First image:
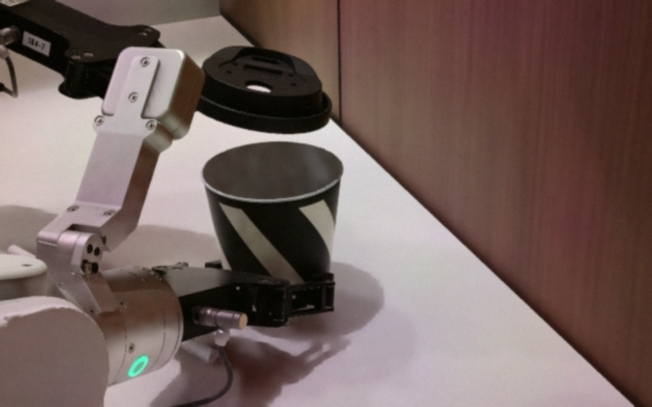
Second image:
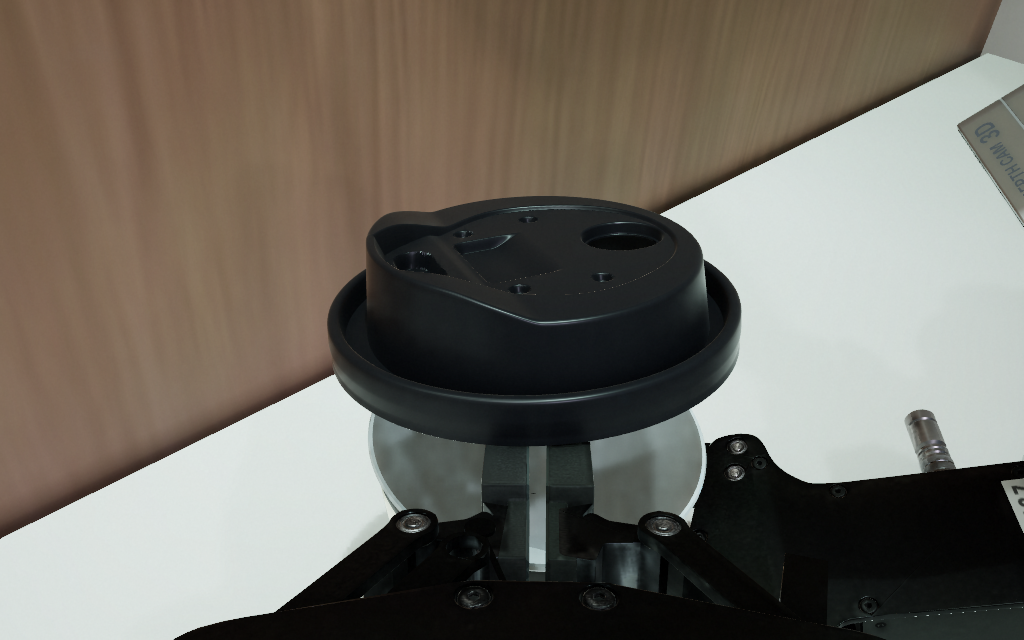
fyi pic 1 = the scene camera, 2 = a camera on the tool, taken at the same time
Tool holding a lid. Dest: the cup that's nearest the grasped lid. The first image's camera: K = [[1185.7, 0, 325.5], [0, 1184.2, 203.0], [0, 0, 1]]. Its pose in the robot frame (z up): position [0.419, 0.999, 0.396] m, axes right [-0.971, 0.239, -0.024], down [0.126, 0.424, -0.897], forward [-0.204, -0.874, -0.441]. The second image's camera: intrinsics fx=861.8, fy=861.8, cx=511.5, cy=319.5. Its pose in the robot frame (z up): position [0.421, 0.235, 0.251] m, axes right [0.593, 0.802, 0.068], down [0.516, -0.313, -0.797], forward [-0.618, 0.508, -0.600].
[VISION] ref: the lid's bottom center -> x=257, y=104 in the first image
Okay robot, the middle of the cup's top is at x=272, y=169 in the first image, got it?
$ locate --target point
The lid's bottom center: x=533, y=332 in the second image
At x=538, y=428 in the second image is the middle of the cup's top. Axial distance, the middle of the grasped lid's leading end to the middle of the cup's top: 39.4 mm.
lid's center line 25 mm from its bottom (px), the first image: x=264, y=65
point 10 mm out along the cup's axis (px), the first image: x=271, y=154
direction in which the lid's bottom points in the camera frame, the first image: [-0.19, 0.89, 0.41]
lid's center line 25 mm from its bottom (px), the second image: x=529, y=226
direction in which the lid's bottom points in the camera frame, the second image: [0.04, 0.90, 0.44]
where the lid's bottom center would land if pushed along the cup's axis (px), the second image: x=520, y=455
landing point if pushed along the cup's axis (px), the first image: x=260, y=163

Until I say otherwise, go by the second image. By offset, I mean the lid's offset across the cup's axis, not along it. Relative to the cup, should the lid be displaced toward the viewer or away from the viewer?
Away from the viewer

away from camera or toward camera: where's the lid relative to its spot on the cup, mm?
toward camera, 11 mm

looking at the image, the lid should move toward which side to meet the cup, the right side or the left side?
the right side

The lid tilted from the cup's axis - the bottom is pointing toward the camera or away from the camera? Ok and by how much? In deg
toward, 10°

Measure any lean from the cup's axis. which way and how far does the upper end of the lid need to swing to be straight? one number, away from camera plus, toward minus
-10°

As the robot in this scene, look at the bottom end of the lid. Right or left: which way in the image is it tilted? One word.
right

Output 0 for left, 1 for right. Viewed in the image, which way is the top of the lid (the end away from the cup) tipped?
0
